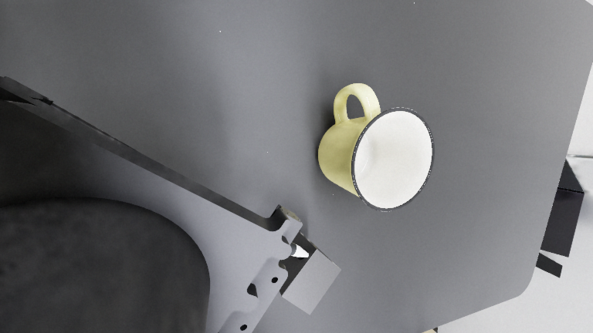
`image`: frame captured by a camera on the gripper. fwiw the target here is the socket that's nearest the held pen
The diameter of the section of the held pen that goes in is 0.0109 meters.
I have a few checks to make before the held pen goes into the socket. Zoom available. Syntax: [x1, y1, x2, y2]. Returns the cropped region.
[260, 190, 360, 290]
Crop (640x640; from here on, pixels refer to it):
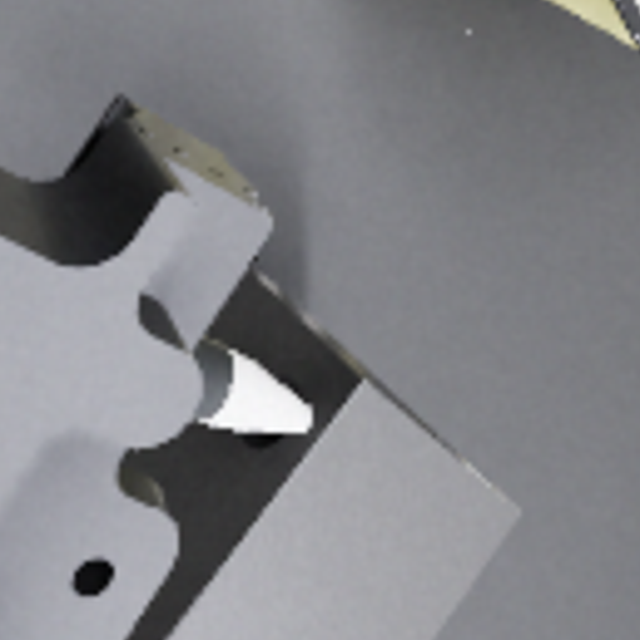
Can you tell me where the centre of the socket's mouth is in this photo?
[270, 411]
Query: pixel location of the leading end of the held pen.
[303, 419]
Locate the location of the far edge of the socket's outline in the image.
[251, 396]
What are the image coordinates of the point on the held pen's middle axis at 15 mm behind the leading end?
[227, 389]
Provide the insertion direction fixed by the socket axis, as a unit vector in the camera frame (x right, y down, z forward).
[0.65, 0.68, 0.34]
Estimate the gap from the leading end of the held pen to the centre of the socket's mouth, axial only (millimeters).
1.4 mm
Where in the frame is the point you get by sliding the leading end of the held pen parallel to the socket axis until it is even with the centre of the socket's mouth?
[309, 424]
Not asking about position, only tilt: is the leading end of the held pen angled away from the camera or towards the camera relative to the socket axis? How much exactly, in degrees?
away, 3°
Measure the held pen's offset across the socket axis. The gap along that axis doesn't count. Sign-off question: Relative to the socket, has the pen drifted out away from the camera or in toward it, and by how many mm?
In toward the camera, 9.3 mm
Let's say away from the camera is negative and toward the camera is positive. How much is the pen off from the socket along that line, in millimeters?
+9.3 mm
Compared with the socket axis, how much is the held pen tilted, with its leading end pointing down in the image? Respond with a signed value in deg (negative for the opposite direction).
-13
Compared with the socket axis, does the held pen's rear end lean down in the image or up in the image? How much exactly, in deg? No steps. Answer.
down, 13°
